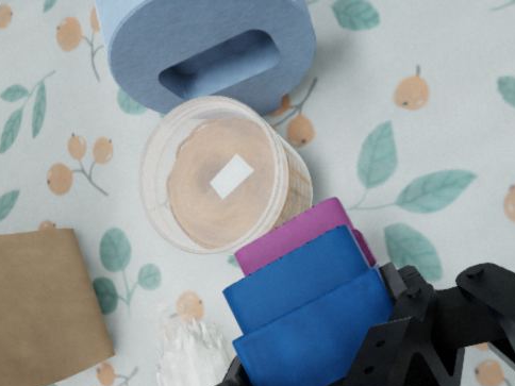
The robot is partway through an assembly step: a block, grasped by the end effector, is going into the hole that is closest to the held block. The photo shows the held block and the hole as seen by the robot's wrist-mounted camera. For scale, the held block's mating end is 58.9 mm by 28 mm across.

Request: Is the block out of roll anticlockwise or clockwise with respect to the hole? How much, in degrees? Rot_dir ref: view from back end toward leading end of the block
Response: Clockwise, 3 degrees

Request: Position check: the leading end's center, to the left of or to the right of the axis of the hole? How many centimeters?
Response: Right, 1.26 cm

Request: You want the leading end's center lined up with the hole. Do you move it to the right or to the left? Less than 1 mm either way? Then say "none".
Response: Left

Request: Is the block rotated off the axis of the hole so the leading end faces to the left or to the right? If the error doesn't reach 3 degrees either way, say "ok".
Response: Left

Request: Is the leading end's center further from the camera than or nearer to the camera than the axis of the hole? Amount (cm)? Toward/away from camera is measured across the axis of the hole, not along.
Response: Nearer, 0.33 cm

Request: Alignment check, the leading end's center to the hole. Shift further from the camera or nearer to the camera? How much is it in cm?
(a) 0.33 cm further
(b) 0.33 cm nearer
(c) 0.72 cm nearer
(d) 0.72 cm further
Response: a

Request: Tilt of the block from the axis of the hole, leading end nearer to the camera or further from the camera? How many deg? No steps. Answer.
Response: Further, 2 degrees

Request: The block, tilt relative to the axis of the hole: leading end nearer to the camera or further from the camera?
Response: Further
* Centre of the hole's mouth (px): [220, 68]
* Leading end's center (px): [287, 227]
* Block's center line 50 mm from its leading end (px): [333, 316]
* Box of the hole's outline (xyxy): [158, 29, 280, 100]
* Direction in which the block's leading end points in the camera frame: [-0.46, -0.89, 0.09]
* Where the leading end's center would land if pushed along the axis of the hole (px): [243, 59]
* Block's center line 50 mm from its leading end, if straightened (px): [312, 323]
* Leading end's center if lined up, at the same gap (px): [263, 234]
